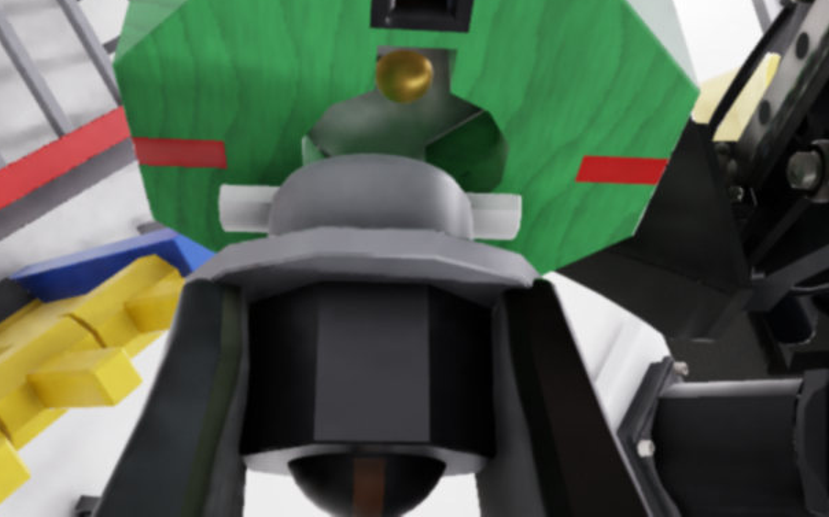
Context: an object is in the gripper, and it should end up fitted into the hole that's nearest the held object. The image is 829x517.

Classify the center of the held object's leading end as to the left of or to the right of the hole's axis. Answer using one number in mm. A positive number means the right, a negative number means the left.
-4.2
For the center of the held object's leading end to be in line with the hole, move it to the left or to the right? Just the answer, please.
right
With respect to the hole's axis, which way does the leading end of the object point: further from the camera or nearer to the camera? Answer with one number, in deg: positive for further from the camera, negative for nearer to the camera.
-13
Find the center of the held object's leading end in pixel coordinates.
[371, 194]
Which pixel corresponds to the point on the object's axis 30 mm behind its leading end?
[367, 446]
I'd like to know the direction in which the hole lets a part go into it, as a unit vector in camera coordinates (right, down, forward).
[-0.02, -0.81, 0.59]
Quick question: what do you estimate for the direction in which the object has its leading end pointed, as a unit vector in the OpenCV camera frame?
[0.00, -0.92, 0.38]
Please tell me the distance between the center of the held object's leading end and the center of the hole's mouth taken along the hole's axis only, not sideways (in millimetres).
5.3 mm
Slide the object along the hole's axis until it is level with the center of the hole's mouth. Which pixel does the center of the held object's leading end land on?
[371, 160]
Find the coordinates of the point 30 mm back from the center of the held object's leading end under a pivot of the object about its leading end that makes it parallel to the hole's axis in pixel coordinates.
[368, 426]
